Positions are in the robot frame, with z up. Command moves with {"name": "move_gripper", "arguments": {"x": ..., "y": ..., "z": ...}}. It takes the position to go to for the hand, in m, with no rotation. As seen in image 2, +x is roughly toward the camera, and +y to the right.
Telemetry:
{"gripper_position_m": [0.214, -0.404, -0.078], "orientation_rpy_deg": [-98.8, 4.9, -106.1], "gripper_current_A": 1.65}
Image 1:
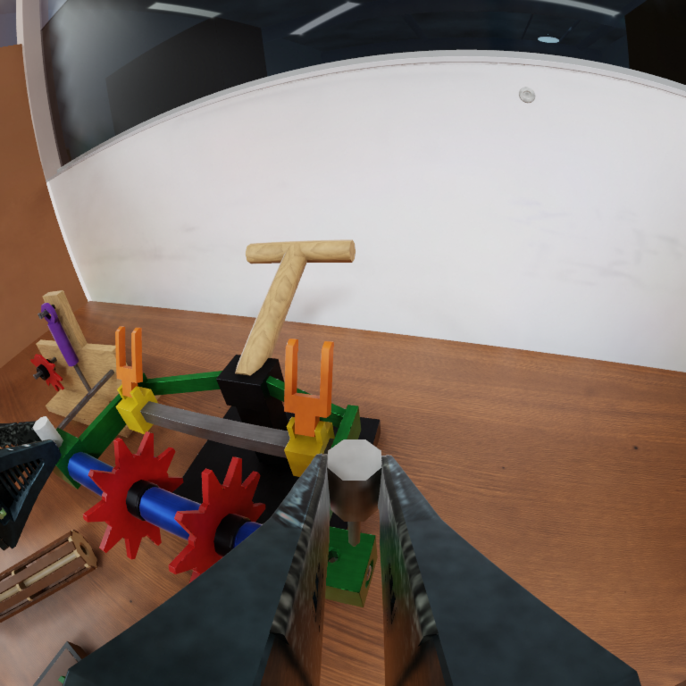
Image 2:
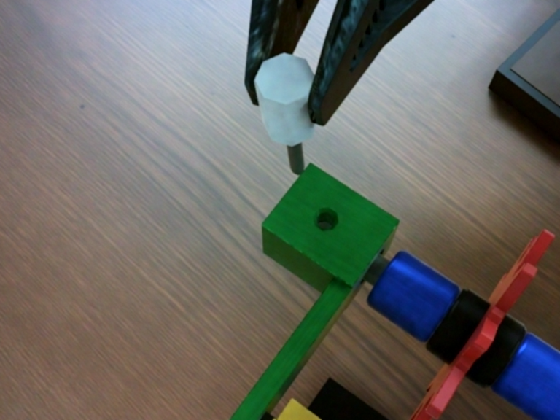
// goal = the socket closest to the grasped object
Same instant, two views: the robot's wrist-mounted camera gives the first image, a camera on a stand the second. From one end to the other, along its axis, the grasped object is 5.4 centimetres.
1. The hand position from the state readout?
[0.214, -0.404, -0.078]
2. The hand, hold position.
{"name": "move_gripper", "arguments": {"x": 0.214, "y": -0.404, "z": -0.078}}
